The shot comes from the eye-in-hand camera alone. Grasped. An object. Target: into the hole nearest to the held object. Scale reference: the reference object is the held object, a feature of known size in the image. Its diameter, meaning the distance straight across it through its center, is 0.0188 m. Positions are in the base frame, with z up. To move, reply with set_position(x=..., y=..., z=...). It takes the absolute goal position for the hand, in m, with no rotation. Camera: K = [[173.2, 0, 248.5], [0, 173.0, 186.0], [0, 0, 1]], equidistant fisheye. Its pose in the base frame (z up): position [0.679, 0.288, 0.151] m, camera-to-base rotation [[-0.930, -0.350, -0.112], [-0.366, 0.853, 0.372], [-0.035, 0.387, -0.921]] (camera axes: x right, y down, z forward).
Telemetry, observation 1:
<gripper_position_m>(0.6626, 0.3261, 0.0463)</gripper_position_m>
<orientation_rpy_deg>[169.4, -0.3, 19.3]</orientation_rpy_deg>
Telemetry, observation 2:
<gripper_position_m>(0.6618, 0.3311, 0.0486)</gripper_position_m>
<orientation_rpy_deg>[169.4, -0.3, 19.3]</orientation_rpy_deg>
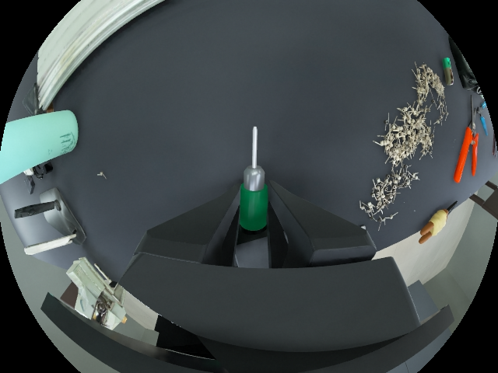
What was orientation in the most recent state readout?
[169.4, -0.3, 19.3]

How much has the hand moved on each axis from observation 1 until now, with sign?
(-0.0008, 0.0050, 0.0023)
